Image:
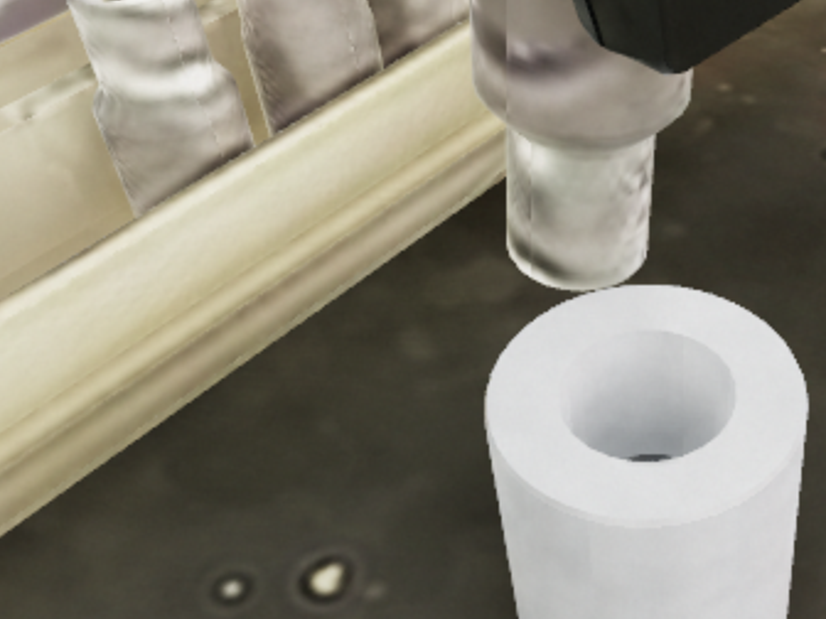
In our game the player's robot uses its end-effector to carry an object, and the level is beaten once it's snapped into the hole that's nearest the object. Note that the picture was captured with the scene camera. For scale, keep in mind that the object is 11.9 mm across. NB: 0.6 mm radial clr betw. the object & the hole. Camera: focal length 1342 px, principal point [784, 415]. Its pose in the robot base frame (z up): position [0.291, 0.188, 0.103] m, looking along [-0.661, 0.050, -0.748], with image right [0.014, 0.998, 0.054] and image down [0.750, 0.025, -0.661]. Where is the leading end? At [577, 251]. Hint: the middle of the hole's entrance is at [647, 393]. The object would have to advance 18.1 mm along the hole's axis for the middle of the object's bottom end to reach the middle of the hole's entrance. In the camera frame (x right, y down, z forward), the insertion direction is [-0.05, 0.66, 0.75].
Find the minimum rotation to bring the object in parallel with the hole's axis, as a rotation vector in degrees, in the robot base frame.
[4, 6, 0]
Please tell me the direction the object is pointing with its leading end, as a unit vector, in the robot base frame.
[0.10, -0.08, -0.99]
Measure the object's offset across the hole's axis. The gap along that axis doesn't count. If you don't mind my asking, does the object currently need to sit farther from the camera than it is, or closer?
farther
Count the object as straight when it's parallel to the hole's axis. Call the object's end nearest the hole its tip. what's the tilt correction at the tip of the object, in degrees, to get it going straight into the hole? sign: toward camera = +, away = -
-5°
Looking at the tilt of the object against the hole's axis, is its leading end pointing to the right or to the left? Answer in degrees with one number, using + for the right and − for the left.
-5
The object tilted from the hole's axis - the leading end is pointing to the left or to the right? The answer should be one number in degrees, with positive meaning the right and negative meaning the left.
-5
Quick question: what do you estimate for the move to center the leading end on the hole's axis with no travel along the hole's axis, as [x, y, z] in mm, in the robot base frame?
[-4.8, 3.6, 0.0]
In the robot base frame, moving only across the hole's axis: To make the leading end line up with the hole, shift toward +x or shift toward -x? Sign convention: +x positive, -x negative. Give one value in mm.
-5
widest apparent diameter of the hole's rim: 180 px
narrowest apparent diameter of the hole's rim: 132 px
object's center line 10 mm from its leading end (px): [582, 107]
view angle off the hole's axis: 42°
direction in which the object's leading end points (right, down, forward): [-0.13, 0.73, 0.67]
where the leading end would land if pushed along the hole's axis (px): [593, 441]
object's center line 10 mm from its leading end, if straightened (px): [566, 116]
